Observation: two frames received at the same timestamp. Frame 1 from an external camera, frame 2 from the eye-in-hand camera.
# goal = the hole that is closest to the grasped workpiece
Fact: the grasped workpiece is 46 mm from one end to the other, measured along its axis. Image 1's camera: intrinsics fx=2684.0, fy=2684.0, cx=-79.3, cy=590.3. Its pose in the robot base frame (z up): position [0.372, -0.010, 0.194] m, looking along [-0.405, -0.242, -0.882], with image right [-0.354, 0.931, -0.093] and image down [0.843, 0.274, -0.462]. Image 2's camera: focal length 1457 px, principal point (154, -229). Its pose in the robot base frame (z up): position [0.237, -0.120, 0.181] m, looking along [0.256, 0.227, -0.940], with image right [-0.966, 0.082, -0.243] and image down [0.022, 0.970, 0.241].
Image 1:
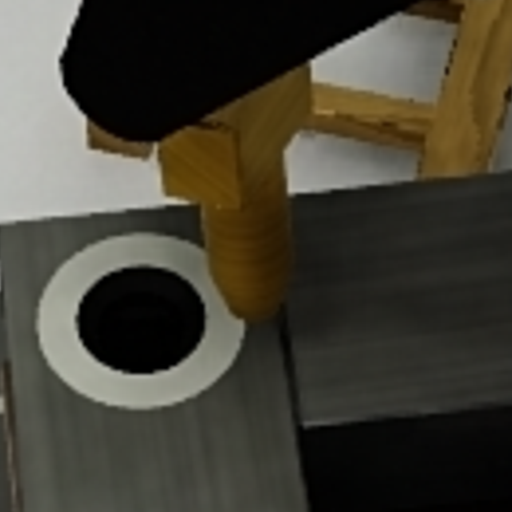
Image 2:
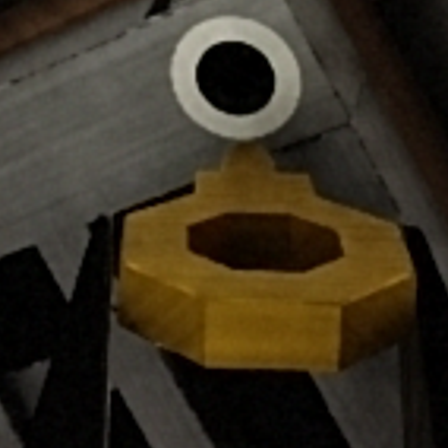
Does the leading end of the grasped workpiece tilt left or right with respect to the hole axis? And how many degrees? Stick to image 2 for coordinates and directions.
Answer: Left, 9°
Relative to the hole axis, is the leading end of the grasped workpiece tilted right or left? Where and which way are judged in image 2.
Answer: Left
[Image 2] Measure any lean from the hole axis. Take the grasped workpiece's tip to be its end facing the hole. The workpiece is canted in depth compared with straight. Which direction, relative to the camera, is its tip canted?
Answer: Away from the camera
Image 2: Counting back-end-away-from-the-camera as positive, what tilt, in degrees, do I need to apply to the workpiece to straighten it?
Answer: 15 degrees
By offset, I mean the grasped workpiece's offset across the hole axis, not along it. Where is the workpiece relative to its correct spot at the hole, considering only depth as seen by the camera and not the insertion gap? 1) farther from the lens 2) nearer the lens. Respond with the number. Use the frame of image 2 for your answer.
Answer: 1
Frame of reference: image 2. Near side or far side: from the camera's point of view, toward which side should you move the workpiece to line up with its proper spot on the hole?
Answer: Near side
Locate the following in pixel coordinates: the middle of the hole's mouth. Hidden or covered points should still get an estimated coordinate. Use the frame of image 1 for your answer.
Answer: (141, 319)
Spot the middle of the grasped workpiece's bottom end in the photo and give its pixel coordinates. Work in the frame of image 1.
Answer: (254, 307)
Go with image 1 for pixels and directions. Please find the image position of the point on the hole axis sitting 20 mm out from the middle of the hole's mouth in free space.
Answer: (135, 152)
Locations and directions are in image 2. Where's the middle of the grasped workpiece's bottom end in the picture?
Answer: (246, 158)
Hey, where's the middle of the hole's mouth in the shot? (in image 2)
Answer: (235, 78)
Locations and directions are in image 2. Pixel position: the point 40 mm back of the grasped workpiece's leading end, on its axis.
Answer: (268, 308)
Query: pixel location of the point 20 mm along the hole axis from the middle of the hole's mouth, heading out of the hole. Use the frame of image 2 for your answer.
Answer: (197, 165)
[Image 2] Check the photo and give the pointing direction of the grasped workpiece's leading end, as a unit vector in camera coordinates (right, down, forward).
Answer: [0.01, -0.06, 1.00]
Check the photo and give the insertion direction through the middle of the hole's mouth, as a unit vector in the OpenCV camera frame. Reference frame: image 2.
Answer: [0.24, -0.24, 0.94]
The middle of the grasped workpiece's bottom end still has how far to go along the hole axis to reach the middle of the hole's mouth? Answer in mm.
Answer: 3.4 mm
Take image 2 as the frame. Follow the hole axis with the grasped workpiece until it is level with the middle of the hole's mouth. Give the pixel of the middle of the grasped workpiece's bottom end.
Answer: (251, 143)
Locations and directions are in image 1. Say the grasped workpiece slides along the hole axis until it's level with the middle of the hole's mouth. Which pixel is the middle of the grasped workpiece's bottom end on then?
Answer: (254, 333)
